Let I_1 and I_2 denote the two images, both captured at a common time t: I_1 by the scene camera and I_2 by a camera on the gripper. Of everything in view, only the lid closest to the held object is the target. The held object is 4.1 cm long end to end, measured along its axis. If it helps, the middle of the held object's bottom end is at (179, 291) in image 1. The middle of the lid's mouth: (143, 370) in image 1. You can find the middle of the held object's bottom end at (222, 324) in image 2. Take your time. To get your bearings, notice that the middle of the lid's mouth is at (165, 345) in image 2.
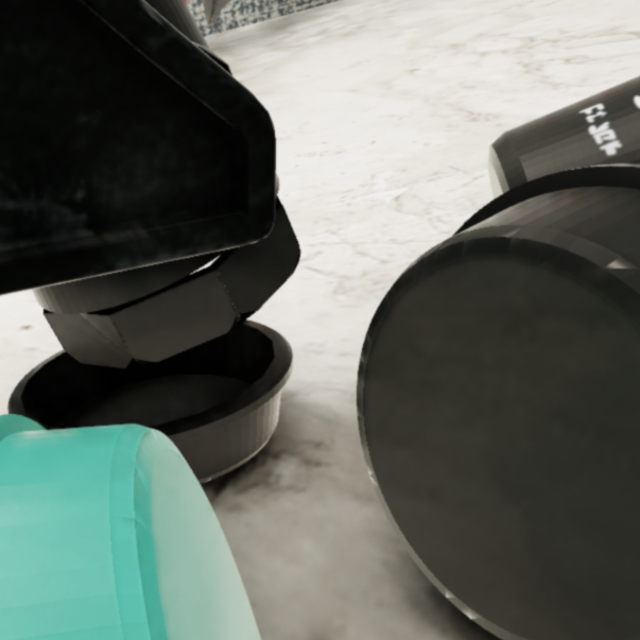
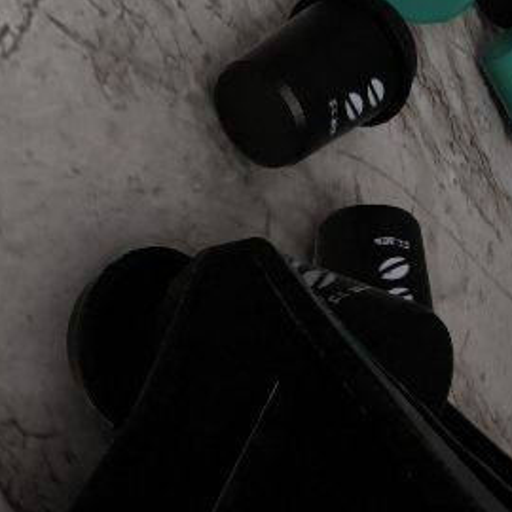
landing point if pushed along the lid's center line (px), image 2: (185, 323)
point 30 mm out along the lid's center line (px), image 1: (91, 138)
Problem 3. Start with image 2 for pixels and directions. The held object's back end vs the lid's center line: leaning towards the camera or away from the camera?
towards
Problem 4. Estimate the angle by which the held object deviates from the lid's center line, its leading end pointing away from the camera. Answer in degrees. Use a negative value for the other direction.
4
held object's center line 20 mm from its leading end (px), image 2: (303, 355)
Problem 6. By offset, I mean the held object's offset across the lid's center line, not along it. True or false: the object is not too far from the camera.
False
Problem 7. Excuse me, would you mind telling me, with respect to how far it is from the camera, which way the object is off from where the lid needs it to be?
Too far from the camera
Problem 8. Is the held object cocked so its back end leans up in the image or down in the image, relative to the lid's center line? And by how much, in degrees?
14° down
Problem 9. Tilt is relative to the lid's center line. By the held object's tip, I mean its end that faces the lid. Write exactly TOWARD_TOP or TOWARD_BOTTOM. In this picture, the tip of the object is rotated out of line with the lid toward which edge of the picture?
TOWARD_TOP
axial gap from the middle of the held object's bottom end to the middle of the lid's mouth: 9.7 mm
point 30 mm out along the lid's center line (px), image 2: (293, 351)
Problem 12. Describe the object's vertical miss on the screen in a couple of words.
Too far up
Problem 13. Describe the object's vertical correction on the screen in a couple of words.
Move it down
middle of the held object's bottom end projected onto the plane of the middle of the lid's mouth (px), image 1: (193, 363)
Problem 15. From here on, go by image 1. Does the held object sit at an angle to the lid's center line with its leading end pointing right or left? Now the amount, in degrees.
14° right
